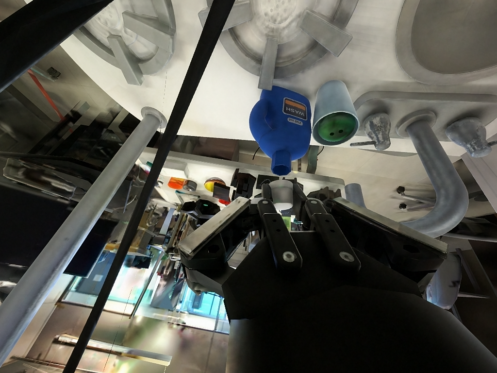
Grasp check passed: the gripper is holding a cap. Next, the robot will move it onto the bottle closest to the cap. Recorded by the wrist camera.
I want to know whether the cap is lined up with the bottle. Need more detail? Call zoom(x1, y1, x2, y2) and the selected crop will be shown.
zoom(220, 130, 320, 230)
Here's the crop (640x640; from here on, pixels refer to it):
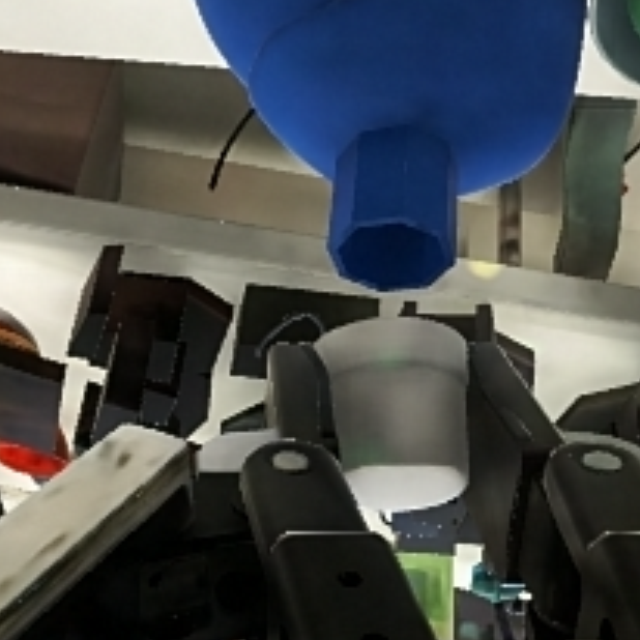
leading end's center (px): (386, 355)
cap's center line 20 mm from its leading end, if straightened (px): (378, 467)
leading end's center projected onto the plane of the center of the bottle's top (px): (390, 293)
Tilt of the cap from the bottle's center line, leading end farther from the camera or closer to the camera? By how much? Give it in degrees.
closer, 3.9°
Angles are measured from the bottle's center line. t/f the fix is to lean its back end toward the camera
true
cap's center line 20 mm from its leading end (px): (395, 471)
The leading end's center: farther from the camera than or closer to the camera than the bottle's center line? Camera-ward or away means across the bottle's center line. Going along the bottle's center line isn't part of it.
farther
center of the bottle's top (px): (391, 256)
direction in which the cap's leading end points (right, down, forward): [0.02, -0.89, 0.46]
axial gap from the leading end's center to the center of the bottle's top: 12.1 mm
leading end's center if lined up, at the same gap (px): (386, 319)
